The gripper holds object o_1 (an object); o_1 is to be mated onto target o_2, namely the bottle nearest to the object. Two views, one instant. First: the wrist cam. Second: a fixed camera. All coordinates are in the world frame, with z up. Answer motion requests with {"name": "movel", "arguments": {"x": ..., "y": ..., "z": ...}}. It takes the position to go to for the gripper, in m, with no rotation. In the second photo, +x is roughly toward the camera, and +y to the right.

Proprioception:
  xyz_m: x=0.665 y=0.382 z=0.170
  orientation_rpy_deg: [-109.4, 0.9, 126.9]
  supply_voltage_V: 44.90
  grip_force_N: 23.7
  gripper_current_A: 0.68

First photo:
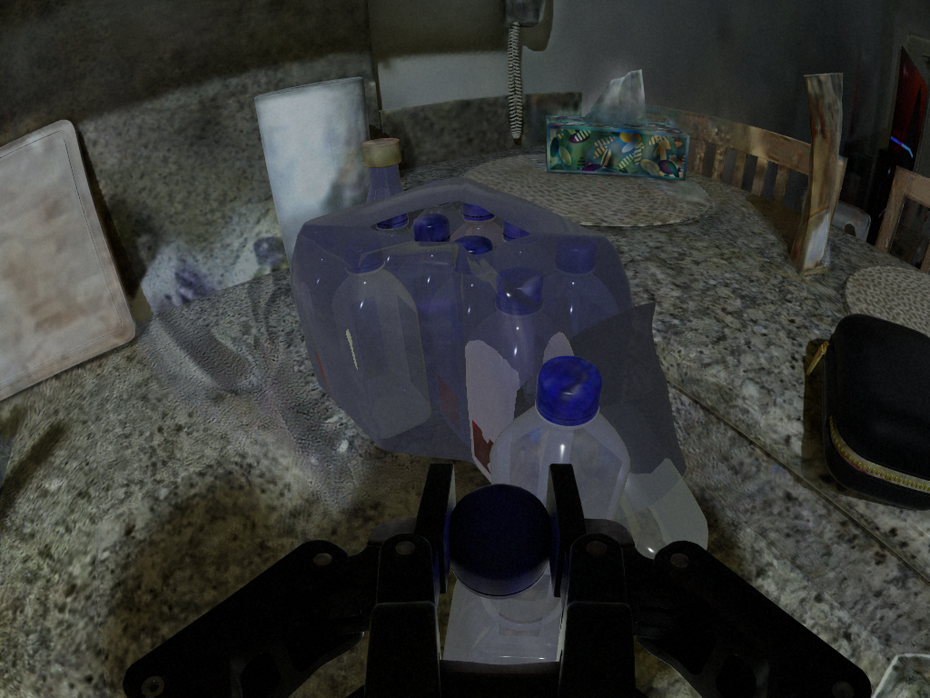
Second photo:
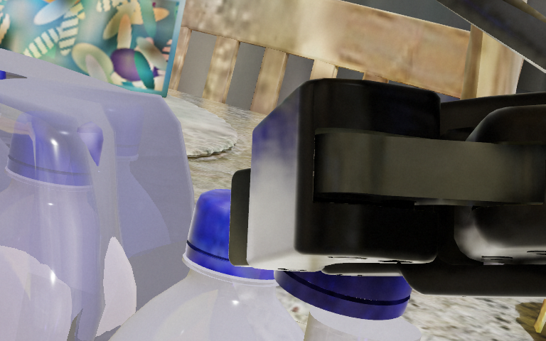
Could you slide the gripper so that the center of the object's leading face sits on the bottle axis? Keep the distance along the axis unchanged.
{"name": "movel", "arguments": {"x": 0.660, "y": 0.389, "z": 0.170}}
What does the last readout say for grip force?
23.7 N
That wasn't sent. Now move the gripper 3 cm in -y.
{"name": "movel", "arguments": {"x": 0.665, "y": 0.352, "z": 0.170}}
